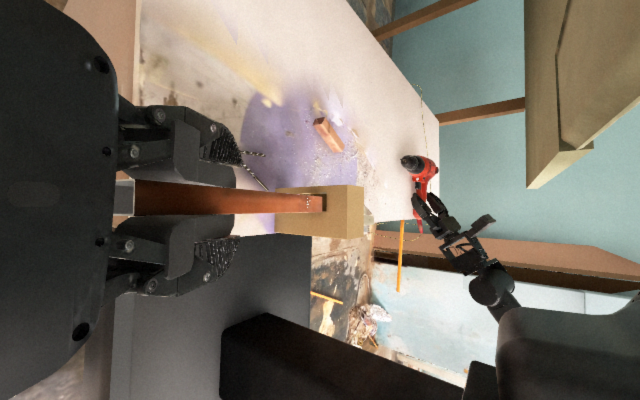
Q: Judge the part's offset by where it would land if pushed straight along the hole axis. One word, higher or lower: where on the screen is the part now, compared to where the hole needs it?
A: lower
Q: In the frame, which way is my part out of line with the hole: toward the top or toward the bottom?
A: bottom
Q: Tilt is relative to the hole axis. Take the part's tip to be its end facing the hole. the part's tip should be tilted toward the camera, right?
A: yes
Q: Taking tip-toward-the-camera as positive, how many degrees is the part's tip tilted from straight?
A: -8 degrees
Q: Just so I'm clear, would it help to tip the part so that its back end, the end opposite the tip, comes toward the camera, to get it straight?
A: No
